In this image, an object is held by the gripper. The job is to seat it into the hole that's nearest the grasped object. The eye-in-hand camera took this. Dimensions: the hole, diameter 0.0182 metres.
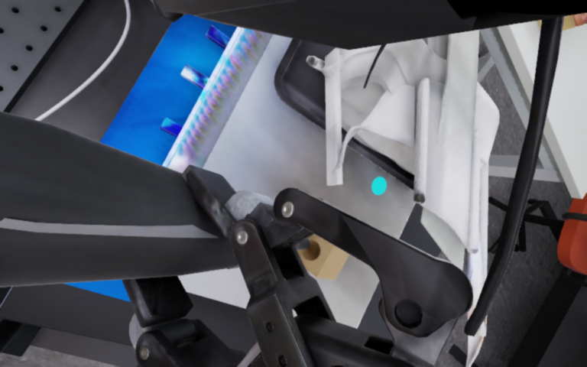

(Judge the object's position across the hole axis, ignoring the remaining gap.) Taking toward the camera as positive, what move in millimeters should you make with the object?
3 mm
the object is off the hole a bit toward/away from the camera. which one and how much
away, 3 mm
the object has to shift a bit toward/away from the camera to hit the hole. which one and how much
toward, 3 mm
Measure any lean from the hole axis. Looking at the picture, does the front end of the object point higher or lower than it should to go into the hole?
higher
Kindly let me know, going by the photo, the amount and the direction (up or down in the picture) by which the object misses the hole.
Up, 4 mm
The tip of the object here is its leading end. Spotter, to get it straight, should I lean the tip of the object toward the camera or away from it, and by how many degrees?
Toward the camera, 3.2°
